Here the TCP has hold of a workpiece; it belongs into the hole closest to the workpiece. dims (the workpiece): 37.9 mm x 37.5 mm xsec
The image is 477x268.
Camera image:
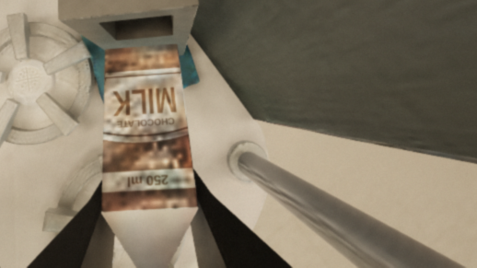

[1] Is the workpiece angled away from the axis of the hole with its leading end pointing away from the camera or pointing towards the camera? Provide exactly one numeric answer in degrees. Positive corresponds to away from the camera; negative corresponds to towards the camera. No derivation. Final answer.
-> 16

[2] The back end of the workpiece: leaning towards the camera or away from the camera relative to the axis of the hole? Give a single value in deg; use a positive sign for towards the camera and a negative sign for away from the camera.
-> 16

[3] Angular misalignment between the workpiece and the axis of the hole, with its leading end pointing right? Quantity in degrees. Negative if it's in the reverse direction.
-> 1

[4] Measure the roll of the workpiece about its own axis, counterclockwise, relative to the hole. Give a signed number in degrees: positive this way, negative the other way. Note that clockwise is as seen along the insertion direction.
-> -4

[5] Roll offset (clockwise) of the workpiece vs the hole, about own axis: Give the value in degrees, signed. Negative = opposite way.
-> 4

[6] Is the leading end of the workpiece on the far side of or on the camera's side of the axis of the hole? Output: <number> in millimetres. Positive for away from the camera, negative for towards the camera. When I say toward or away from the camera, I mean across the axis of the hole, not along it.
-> 2.7

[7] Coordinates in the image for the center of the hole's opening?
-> (140, 29)

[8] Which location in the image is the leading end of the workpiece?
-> (143, 61)

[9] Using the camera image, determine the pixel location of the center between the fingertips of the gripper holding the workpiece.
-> (150, 173)

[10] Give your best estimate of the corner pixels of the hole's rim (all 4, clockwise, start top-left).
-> (97, 22), (173, 14), (173, 35), (116, 40)

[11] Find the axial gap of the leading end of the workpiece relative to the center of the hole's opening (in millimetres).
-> 18.7

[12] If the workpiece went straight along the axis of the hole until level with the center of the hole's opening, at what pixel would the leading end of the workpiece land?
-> (141, 31)
